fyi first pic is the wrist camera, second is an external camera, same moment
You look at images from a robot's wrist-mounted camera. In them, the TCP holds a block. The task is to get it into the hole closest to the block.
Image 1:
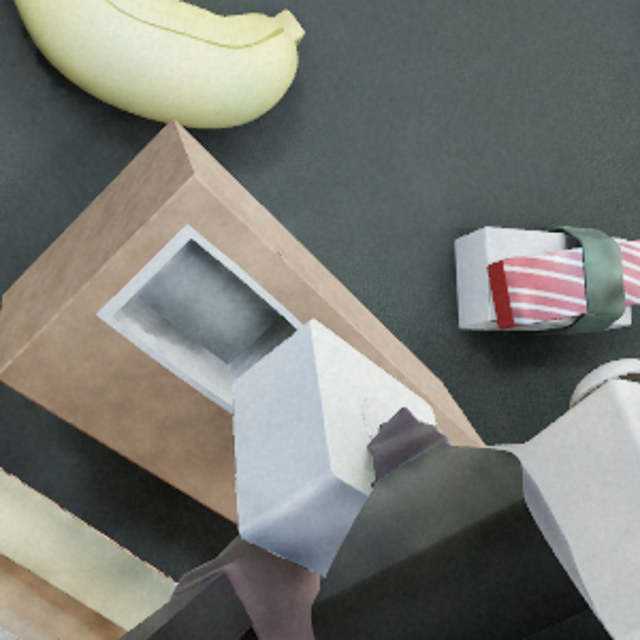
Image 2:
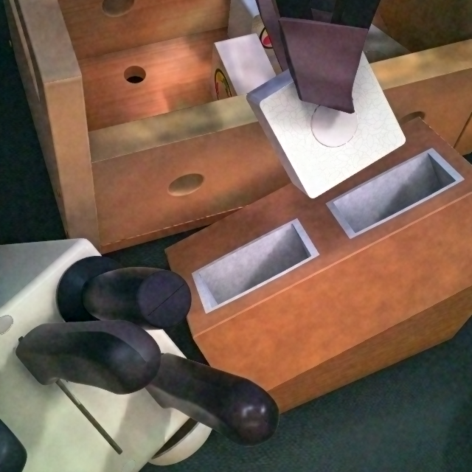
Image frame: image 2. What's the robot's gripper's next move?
Tilt the block's rear end 4.6 degrees to the right and 13.1 degrees toward the viewer, pivoting on its leading end. Roll it 4.5 degrees clockwise, as seen from its rear end. Shift the block 10.5 mm to the right and 16.3 mm away from the viewer. Then slide it straight in.
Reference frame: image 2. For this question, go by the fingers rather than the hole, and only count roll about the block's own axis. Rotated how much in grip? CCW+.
+9.1°
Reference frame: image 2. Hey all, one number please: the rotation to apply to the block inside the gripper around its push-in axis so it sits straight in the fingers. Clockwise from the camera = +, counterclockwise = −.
9.1°
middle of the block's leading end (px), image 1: [335, 392]
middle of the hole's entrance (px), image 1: [219, 333]
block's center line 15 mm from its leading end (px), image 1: [344, 448]
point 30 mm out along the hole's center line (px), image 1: [243, 409]
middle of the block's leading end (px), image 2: [349, 165]
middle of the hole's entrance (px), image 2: [392, 191]
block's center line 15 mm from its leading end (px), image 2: [329, 127]
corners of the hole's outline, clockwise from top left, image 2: [332, 201], [427, 152], [456, 181], [355, 233]
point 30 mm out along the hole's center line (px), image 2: [366, 126]
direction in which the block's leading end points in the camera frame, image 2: [0.48, 0.81, 0.33]
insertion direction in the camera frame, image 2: [0.40, 0.74, 0.54]
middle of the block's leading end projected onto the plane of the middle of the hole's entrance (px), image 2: [375, 226]
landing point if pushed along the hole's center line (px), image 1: [302, 324]
